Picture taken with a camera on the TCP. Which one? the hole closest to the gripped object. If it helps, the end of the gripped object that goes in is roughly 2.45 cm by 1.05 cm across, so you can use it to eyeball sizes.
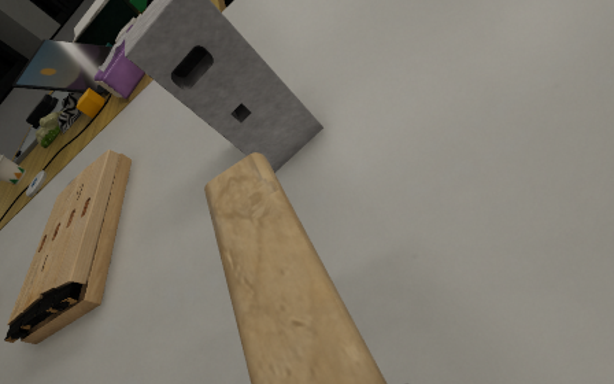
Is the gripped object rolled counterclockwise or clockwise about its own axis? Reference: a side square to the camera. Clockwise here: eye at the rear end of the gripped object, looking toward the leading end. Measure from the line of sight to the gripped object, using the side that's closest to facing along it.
counterclockwise
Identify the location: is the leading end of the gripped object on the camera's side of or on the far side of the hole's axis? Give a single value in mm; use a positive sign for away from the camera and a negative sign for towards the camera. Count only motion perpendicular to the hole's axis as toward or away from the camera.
-6.7
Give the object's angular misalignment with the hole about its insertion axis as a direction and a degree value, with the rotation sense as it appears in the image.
clockwise 12 deg
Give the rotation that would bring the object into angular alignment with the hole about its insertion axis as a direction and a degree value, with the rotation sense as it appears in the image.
anticlockwise 12 deg
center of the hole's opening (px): (192, 68)
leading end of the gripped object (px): (236, 176)
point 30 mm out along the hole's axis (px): (199, 85)
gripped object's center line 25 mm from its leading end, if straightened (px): (255, 222)
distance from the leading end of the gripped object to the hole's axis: 6.7 mm
